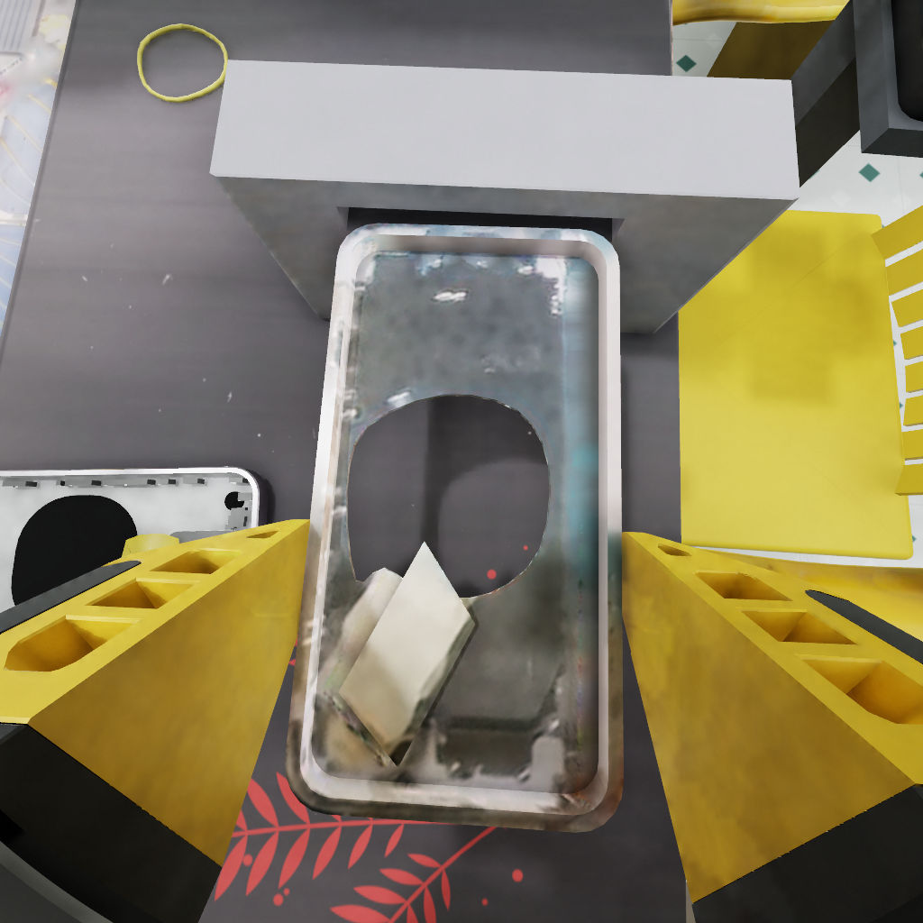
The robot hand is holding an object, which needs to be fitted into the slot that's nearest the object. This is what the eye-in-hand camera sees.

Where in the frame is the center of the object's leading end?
(478, 236)
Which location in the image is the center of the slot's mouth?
(479, 224)
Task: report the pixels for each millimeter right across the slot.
3.4
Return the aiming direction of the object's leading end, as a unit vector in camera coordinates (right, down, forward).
[0.05, -0.99, 0.13]
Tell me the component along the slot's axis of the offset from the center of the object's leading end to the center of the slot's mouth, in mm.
1.7
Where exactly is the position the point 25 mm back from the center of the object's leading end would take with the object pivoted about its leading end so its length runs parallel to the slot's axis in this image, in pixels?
(474, 315)
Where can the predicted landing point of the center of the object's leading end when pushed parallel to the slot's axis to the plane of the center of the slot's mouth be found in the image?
(478, 231)
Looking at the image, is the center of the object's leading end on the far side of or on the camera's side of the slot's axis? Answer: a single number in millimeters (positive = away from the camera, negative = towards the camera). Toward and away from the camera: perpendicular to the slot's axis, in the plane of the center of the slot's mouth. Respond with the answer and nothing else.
2.4
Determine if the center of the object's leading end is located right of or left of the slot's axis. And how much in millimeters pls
0.1 mm left
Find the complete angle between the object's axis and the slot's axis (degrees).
0
